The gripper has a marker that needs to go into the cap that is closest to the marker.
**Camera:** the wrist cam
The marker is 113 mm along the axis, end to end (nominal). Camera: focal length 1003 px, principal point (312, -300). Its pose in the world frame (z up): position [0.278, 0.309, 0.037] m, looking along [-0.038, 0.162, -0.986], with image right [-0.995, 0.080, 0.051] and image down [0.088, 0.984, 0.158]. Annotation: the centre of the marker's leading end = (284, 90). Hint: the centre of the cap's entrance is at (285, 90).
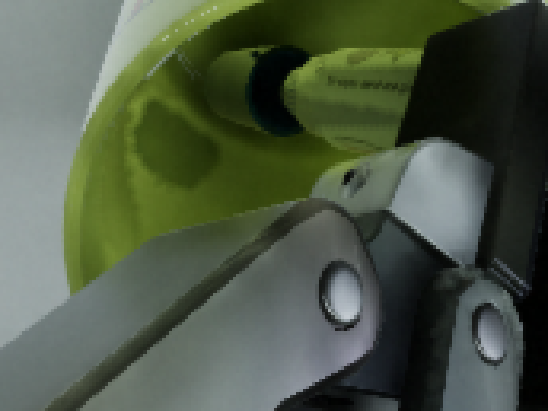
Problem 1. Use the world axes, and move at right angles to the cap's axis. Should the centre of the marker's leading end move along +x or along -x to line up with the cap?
-x
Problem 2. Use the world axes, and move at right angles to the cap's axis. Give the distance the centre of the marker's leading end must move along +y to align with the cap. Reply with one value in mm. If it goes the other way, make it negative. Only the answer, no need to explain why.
1
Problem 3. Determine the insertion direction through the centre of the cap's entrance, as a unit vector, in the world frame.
[0.42, 0.39, -0.82]
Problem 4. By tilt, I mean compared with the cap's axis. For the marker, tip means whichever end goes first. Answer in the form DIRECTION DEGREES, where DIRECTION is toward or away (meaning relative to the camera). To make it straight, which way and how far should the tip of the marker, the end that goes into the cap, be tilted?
away 5
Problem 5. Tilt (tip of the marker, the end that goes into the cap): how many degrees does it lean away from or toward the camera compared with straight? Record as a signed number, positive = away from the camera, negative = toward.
-5°
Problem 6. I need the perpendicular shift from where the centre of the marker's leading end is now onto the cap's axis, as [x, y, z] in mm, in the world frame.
[-2.5, 1.0, -0.8]
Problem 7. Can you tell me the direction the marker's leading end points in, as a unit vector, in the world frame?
[0.49, 0.35, -0.80]
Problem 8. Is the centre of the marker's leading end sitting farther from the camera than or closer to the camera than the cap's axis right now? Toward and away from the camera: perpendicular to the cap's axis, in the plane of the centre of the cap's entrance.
closer
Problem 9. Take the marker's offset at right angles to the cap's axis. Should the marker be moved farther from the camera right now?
Yes
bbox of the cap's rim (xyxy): [252, 51, 318, 130]
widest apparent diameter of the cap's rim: 79 px
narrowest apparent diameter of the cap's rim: 67 px
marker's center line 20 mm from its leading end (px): (336, 96)
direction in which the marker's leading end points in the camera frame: [-0.50, 0.26, 0.82]
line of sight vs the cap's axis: 24°
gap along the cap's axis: 6 mm
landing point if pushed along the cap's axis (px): (273, 89)
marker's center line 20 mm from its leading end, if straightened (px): (328, 94)
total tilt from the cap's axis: 5°
